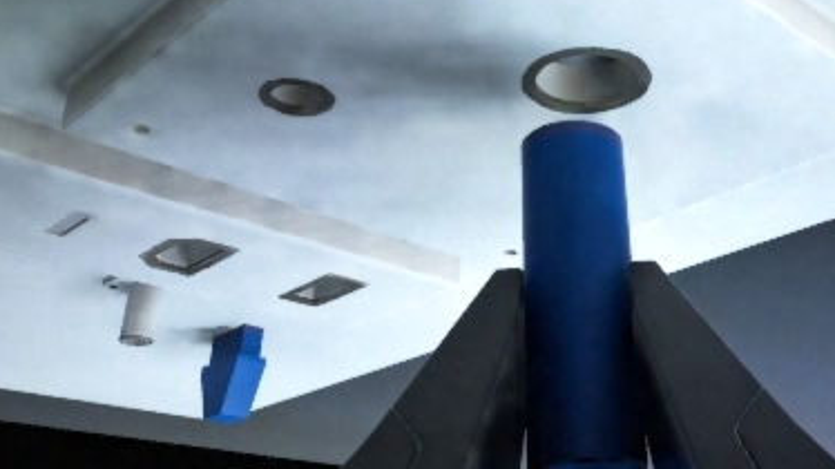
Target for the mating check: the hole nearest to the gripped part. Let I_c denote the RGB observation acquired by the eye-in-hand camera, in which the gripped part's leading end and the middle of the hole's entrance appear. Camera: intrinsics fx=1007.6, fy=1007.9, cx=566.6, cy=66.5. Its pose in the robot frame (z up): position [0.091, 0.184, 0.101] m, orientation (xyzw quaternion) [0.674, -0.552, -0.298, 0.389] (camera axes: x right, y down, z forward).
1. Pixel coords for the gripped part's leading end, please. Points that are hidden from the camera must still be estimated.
(571, 143)
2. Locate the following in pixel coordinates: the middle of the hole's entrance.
(586, 81)
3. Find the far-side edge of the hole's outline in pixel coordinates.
(587, 106)
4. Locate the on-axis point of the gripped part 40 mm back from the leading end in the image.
(584, 401)
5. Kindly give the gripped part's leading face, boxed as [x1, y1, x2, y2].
[521, 118, 622, 166]
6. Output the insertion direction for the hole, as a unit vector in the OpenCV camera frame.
[-0.03, -0.85, 0.52]
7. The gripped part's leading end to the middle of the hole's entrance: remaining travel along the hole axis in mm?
13.0 mm
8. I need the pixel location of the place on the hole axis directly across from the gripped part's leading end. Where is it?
(589, 151)
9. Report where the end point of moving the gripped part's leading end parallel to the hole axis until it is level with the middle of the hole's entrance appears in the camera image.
(569, 72)
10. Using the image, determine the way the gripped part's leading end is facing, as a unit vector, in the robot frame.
[-0.02, 0.01, -1.00]
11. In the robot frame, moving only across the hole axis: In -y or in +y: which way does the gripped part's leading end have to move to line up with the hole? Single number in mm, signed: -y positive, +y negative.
3.5
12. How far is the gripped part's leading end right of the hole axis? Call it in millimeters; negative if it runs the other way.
-2.8
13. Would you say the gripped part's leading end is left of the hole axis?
yes
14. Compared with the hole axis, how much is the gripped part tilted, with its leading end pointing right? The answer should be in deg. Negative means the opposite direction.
-1
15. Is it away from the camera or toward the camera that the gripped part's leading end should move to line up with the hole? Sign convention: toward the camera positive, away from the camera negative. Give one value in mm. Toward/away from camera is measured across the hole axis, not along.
-3.1
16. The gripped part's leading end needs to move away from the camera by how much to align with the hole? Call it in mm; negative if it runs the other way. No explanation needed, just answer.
3.1
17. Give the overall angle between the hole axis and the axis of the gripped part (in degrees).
1°
